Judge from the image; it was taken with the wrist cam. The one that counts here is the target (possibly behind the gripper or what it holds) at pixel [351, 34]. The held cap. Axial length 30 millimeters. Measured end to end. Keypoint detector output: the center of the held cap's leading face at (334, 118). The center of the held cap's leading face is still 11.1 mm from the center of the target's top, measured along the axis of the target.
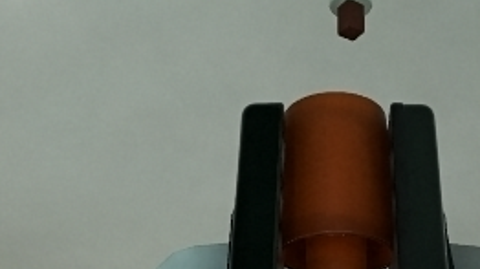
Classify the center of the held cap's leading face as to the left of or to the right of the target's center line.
left
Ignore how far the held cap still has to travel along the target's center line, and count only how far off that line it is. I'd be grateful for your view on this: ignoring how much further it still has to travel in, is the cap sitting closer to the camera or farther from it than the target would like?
farther
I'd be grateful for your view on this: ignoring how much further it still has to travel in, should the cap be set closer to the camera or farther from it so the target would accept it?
closer
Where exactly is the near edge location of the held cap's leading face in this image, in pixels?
(333, 90)
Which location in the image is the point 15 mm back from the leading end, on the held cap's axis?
(335, 195)
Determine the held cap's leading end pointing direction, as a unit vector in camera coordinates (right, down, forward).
[0.02, -0.84, 0.55]
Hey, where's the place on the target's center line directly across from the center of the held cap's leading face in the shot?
(351, 87)
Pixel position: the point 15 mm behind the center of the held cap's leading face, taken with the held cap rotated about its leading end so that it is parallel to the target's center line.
(334, 195)
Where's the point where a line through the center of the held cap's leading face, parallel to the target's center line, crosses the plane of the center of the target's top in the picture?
(334, 66)
